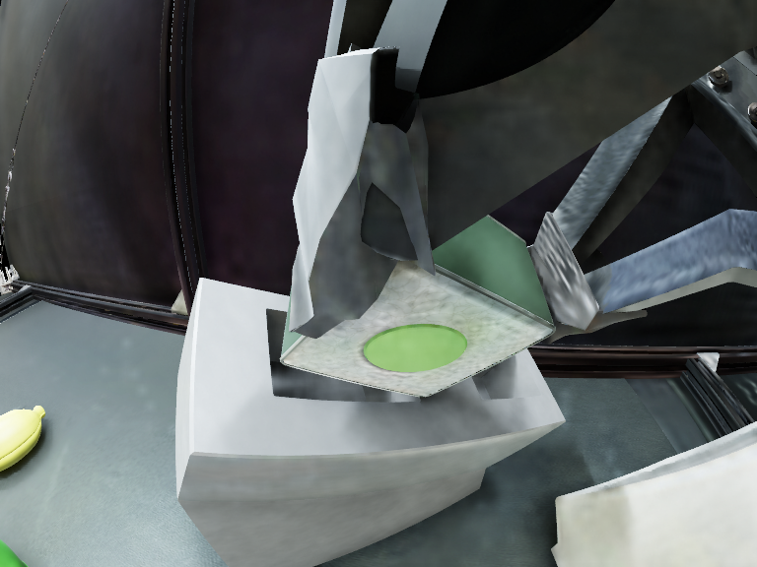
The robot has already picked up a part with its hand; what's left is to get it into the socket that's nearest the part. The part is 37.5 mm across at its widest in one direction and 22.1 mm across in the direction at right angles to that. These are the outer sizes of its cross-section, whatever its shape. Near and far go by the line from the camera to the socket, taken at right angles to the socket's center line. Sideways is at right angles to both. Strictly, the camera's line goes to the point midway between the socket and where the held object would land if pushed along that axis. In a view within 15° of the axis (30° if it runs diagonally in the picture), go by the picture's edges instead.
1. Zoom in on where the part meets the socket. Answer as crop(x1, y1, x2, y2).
crop(180, 0, 590, 410)
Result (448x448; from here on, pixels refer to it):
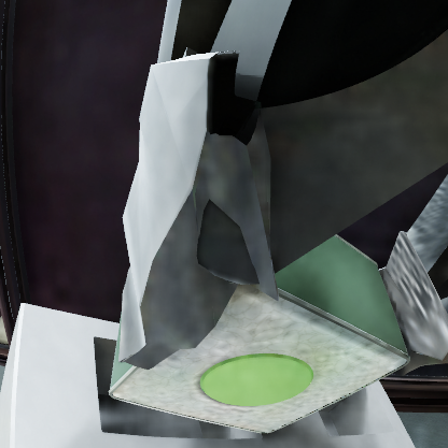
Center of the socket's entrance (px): [180, 390]
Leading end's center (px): [195, 371]
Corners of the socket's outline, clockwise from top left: [93, 335], [235, 360], [263, 438], [101, 433]
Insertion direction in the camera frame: [-0.52, 0.67, 0.53]
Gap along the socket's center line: 8.0 mm
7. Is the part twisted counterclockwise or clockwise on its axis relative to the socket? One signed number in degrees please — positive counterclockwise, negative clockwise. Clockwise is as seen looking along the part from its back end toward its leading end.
-9
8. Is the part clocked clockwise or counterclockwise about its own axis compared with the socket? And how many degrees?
9 deg clockwise
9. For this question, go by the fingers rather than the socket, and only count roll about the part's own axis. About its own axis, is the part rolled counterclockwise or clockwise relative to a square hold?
Clockwise
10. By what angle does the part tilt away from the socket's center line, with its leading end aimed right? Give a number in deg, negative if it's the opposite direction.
-9
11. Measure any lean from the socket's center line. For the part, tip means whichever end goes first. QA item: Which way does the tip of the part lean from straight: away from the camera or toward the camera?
The tip leans 8° away from the camera.
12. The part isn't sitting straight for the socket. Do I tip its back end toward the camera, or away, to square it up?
Away
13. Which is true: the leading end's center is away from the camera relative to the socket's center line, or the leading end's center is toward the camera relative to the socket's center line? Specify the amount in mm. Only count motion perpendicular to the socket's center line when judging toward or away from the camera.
0.8 mm toward
